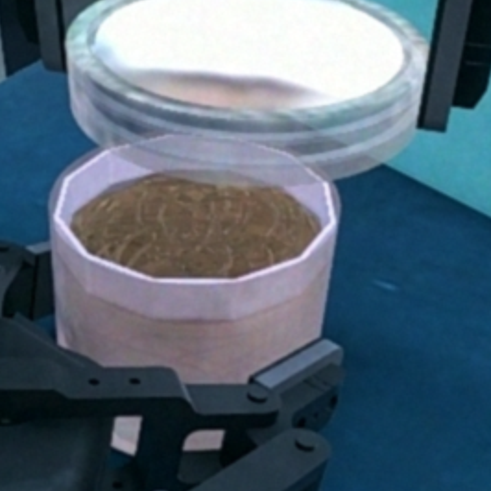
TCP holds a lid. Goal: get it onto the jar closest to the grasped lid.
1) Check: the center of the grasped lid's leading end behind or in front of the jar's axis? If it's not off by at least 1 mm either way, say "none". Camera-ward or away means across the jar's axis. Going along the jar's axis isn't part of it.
in front
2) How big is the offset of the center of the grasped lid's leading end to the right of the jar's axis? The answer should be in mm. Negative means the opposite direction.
11
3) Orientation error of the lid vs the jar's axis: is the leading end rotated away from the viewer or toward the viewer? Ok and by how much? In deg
1.1 deg away
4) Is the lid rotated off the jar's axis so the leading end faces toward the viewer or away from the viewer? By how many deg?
1.1 deg away
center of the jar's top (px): [200, 200]
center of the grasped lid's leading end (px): [247, 95]
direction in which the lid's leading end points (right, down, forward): [-0.05, 0.79, 0.61]
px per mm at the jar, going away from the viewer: 2.0
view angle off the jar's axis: 58.3 deg
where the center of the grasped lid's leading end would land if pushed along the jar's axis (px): [242, 215]
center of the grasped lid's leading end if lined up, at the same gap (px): [201, 81]
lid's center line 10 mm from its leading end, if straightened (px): [249, 55]
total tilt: 1.1 deg
